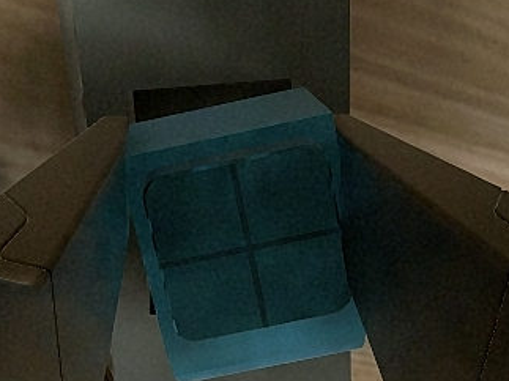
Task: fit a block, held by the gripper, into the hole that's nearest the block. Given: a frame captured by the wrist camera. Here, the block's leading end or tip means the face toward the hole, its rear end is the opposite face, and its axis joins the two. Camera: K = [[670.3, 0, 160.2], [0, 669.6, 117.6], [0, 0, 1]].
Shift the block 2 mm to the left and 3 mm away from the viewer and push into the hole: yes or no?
No. Turn the block 8° clockwise, as seen from its rear end. Then make that move, and guide it straight in.
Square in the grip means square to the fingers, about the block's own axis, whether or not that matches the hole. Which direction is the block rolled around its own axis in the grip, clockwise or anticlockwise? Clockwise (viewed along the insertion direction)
anticlockwise
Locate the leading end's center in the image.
(239, 231)
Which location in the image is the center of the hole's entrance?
(222, 202)
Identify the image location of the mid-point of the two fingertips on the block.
(210, 146)
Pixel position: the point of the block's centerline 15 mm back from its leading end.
(251, 270)
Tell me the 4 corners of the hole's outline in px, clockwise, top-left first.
(128, 90), (303, 77), (308, 304), (149, 314)
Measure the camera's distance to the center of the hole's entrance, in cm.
14.4 cm
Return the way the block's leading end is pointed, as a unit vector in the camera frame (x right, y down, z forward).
[-0.01, -0.24, 0.97]
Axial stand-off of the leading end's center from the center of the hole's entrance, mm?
21 mm
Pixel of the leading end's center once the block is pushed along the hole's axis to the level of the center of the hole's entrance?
(228, 187)
